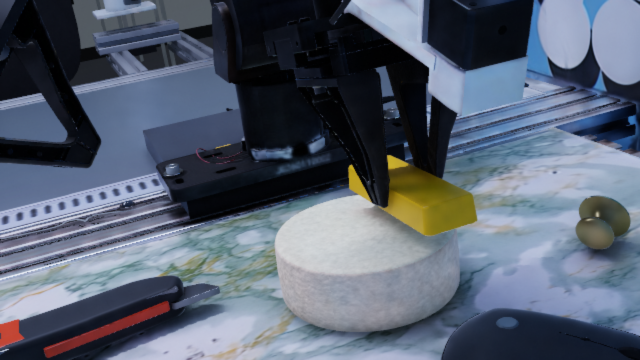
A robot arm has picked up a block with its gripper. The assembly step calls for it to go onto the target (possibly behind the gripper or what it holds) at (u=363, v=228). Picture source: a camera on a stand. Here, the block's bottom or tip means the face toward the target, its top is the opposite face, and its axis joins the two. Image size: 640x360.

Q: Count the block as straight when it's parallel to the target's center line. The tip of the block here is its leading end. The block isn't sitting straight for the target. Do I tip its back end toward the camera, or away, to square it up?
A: Toward
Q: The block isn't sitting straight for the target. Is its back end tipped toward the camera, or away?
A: Away
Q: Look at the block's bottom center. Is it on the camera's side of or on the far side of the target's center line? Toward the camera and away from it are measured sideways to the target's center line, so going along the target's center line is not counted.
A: camera's side
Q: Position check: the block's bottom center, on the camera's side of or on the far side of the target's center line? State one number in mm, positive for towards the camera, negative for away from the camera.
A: 6.2
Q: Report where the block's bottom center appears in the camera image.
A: [408, 204]
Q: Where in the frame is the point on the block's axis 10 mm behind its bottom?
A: [406, 186]
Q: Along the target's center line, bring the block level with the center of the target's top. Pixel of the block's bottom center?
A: [410, 228]
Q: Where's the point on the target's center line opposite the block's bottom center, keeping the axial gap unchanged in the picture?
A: [361, 204]
